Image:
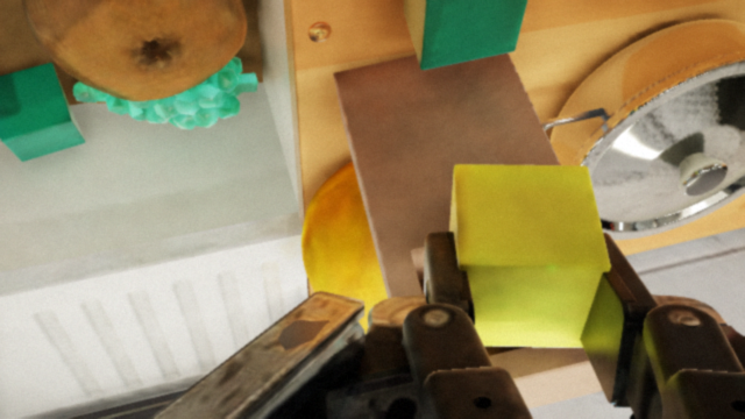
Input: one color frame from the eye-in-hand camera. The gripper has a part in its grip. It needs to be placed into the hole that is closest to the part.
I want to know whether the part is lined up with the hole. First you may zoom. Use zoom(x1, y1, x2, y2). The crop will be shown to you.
zoom(330, 89, 660, 419)
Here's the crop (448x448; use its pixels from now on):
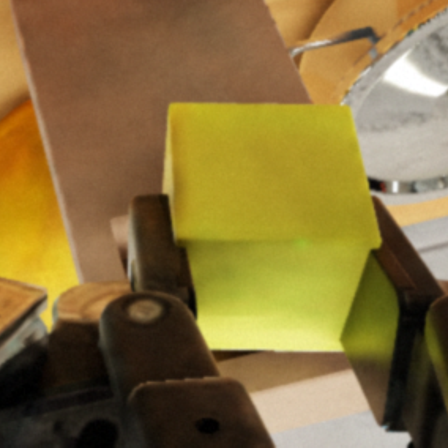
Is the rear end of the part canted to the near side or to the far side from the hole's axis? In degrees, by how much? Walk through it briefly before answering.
Leading end at [247, 280]
20 mm back along its center line: [261, 206]
If it were straight, that would be at [255, 221]
The difference has a component of 16.2 px to the far side
At about 5.3 px/mm, that's 16.2 / 5.3 = 3.1 mm
Its rear end leans asin(3.1 / 20) = 9° that way, so its leading end points to the near side
=> Far side, 9°
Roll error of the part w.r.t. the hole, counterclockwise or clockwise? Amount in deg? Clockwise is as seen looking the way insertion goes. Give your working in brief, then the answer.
Across its leading end, its midline runs from [162, 279] to [332, 282]
Matched to the hole, that would run from [165, 296] to [327, 265]
So it's rolled about 14° clockwise
=> Clockwise, 14°
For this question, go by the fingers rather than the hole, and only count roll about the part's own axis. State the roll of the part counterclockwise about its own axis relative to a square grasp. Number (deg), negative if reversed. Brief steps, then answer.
Across its leading end, its midline runs from [162, 279] to [332, 282]
Square in the fingers, that would run from [162, 281] to [332, 280]
So it's rolled about 1° clockwise
=> -1
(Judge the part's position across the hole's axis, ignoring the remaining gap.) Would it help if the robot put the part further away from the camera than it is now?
Yes
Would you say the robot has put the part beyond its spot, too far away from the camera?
No
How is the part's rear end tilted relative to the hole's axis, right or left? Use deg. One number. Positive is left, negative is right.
-2
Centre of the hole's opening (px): [220, 272]
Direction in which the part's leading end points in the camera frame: [0.03, 0.68, 0.73]
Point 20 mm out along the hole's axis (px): [225, 216]
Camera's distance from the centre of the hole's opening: 18.9 cm
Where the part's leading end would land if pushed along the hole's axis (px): [244, 301]
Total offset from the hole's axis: 7.1 mm
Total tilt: 9°
